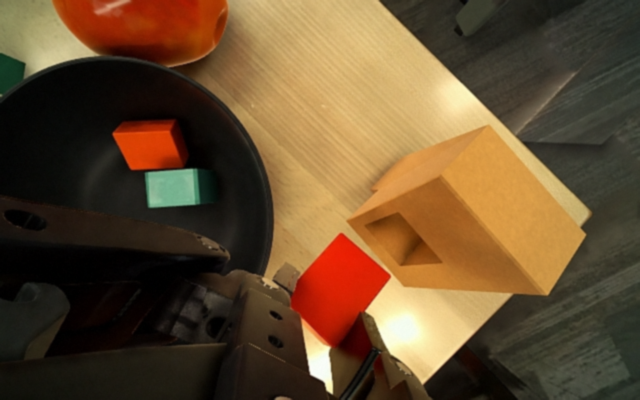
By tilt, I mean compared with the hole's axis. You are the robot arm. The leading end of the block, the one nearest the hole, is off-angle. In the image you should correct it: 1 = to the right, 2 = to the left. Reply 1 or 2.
1
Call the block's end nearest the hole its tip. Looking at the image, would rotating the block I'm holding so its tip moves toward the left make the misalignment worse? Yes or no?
Yes
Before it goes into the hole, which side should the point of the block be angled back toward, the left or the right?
It should be angled back toward the right.
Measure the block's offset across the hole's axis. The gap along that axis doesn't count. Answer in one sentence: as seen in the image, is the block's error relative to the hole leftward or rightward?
Its error is leftward.
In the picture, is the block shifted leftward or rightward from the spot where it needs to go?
It's shifted leftward.
